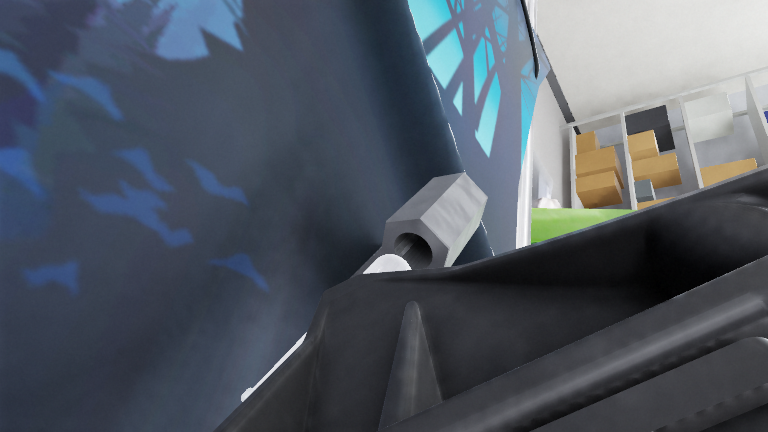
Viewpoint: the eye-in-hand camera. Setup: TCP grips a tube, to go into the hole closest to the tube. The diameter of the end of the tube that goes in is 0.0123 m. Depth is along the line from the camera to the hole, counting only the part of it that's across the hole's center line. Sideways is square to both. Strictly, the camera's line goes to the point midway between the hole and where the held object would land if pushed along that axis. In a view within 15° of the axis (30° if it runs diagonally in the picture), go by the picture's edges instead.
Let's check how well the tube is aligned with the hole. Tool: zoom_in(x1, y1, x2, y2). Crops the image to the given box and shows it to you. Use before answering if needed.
zoom_in(370, 190, 470, 290)
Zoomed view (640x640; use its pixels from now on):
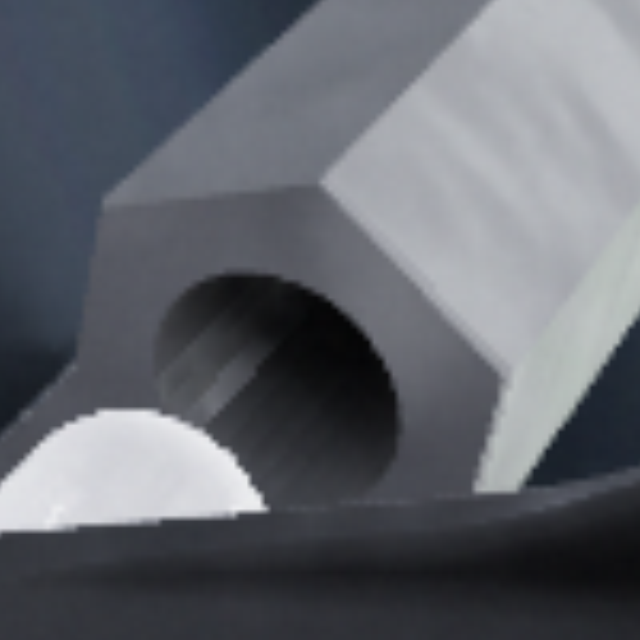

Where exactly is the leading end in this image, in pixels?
(205, 469)

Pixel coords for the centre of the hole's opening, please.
(274, 393)

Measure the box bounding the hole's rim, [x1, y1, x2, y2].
[154, 272, 399, 509]

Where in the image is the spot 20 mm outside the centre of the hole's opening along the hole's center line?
(74, 622)

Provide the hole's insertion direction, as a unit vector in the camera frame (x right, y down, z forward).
[0.48, -0.42, 0.77]

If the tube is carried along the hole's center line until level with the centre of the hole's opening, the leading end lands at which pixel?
(284, 379)

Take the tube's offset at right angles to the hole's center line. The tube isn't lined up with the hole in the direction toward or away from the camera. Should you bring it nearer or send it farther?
Farther

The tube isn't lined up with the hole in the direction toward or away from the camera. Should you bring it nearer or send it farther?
Farther

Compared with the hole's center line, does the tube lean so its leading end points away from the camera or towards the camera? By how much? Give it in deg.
towards, 15 degrees

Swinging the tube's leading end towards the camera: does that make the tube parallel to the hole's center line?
no

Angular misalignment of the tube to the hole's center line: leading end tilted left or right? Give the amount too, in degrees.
right, 1 degree
